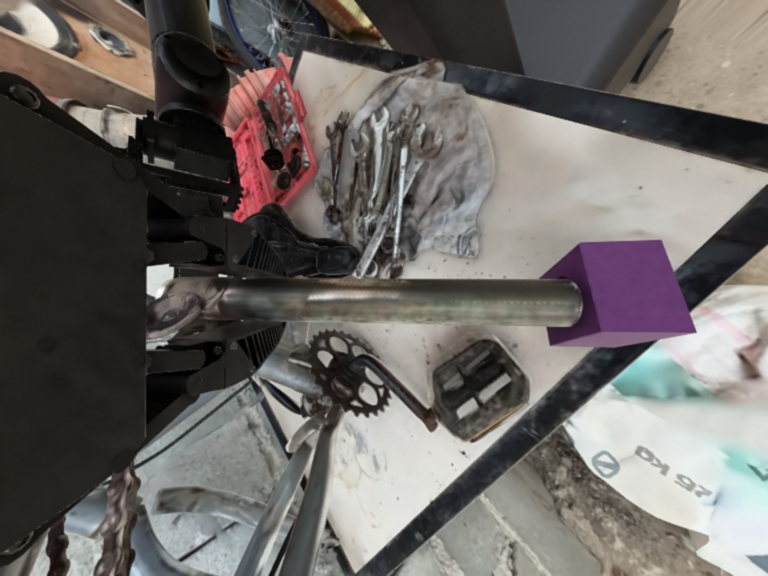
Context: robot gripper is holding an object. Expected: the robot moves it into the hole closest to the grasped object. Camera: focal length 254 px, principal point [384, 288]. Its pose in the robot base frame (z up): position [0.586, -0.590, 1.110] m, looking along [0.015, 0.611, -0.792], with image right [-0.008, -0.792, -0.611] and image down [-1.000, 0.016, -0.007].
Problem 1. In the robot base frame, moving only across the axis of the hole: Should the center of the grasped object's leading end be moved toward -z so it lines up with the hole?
yes
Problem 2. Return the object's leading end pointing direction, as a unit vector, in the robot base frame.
[-0.02, -0.84, -0.54]
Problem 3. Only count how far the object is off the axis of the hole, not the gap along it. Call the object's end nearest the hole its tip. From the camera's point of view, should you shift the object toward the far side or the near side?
The far side
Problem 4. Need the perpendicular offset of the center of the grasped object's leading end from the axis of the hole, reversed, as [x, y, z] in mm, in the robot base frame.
[0.2, 5.3, -9.2]
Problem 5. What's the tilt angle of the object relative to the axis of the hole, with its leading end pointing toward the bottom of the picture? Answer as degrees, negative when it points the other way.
1
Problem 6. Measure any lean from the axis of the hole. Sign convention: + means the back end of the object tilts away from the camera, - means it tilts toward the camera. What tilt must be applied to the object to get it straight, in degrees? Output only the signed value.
+3
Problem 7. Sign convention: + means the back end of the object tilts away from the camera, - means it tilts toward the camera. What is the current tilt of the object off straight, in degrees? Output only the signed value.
-3
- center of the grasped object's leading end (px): [566, 302]
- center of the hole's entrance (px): [562, 301]
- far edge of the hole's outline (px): [549, 301]
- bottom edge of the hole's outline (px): [563, 327]
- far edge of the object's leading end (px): [553, 302]
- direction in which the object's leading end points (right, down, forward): [1.00, 0.01, -0.09]
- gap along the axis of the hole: 3.1 mm
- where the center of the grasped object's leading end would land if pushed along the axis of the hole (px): [572, 302]
